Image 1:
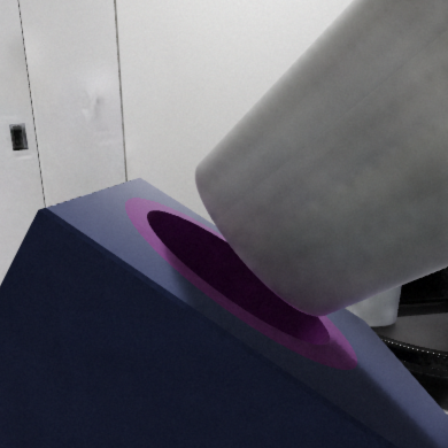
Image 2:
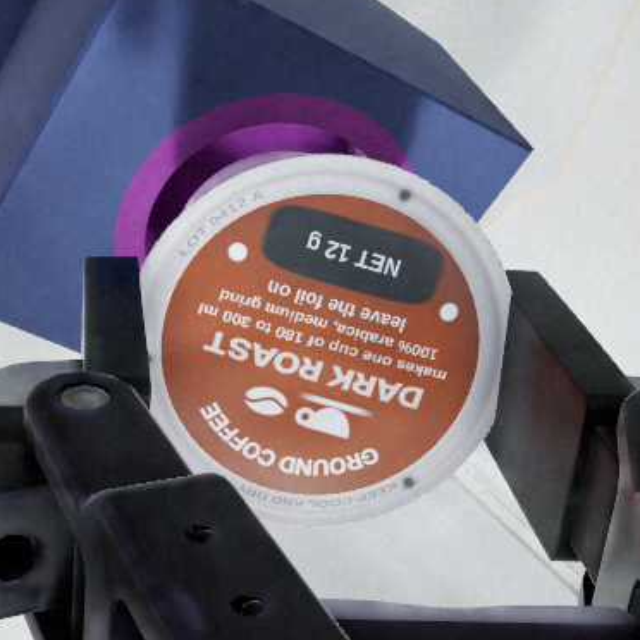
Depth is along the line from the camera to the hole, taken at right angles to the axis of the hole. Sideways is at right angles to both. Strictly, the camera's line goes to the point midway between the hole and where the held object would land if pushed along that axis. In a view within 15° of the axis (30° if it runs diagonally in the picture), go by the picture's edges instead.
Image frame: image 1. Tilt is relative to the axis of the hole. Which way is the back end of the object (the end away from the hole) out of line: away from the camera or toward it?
Toward it
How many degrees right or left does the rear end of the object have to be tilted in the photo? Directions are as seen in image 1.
16° left.
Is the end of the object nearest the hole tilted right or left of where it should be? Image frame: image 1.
left
